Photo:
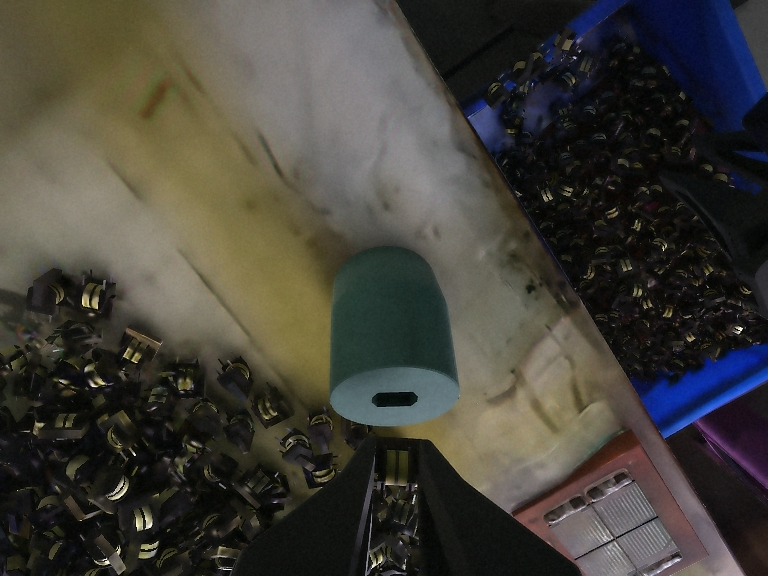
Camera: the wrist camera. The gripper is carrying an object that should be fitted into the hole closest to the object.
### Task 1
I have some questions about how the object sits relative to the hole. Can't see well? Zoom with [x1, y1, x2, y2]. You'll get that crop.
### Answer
[300, 310, 500, 510]
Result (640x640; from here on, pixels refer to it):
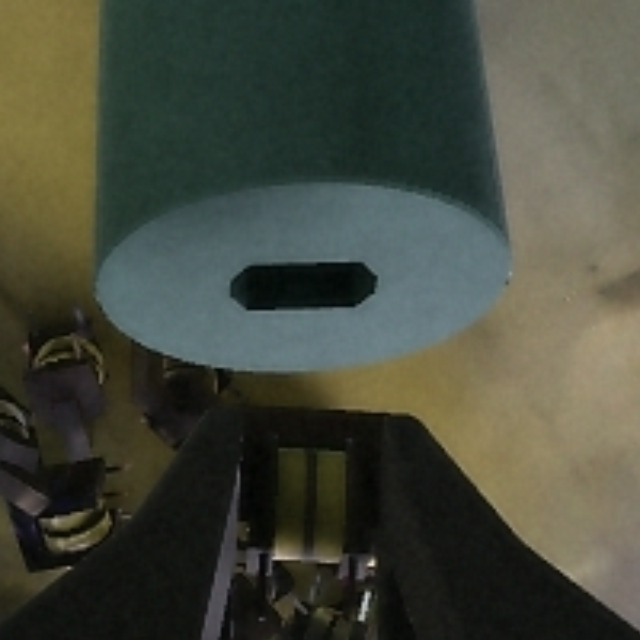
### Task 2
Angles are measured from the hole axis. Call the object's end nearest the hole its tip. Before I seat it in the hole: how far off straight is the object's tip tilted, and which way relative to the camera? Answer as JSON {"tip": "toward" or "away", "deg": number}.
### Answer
{"tip": "toward", "deg": 4}
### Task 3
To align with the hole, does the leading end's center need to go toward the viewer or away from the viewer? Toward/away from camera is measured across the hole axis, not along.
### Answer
Away
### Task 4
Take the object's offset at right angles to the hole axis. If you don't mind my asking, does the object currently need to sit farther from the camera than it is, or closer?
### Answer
farther
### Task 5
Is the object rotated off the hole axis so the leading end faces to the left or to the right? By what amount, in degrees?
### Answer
5 degrees right
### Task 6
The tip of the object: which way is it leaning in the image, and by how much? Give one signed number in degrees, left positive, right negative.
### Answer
-5°
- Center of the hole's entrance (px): (303,286)
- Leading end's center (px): (311,413)
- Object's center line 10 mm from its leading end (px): (308,516)
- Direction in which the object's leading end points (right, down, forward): [0.05, -0.83, 0.56]
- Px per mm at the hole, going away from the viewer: 4.2
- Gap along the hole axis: 16 mm
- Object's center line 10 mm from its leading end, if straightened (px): (317,514)
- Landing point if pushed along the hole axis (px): (302,263)
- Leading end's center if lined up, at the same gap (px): (312,434)
